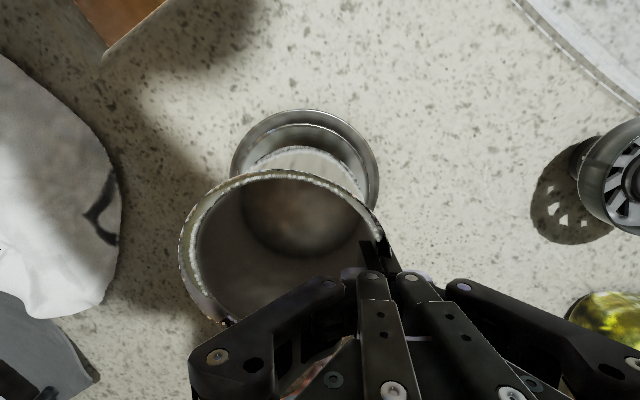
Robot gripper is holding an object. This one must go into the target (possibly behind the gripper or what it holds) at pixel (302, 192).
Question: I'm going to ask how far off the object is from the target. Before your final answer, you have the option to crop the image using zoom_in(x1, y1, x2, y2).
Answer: zoom_in(150, 90, 390, 330)
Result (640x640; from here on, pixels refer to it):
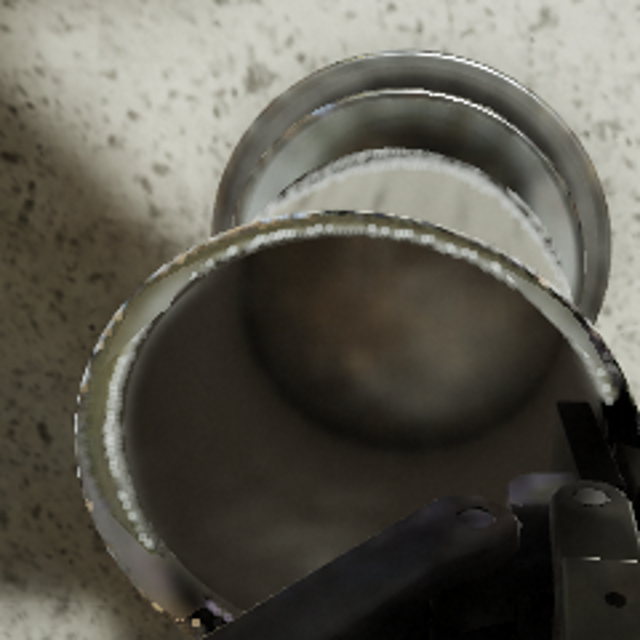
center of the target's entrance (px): [406, 272]
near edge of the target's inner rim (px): [441, 101]
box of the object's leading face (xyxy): [242, 150, 563, 444]
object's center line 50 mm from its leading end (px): [379, 400]
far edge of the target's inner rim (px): [376, 421]
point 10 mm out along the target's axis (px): [404, 282]
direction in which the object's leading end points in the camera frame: [0.04, -0.38, 0.92]
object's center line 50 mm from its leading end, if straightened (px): [386, 388]
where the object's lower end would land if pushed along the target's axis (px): [409, 271]
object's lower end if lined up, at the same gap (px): [398, 309]
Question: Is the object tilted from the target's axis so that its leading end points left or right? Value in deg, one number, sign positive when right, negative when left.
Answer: 1
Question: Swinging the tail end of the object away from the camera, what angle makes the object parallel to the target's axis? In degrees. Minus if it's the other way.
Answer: -4
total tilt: 4°
